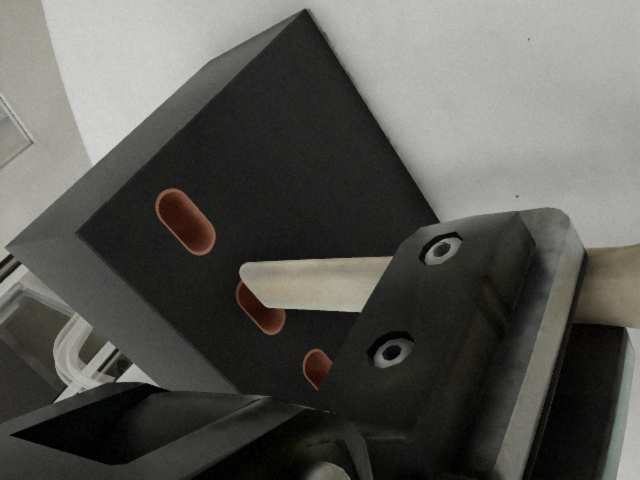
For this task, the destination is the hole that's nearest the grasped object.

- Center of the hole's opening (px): (261, 305)
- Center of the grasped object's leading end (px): (256, 285)
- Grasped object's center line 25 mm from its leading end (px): (332, 286)
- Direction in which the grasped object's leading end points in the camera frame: [-0.67, 0.05, 0.74]
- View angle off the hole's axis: 37 degrees
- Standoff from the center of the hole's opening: 5 mm
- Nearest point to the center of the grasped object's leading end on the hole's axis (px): (274, 305)
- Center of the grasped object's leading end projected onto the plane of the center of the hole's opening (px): (244, 285)
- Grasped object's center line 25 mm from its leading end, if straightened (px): (332, 284)

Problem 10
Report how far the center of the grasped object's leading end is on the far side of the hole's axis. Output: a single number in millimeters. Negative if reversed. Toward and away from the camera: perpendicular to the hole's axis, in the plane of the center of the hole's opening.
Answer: -5

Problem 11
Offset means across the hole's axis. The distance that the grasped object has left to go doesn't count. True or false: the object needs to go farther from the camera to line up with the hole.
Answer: True

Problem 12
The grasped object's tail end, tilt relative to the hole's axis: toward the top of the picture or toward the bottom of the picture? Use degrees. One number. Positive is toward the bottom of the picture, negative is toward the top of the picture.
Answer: 1

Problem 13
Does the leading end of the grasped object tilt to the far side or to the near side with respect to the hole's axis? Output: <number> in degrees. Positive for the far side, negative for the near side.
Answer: 0
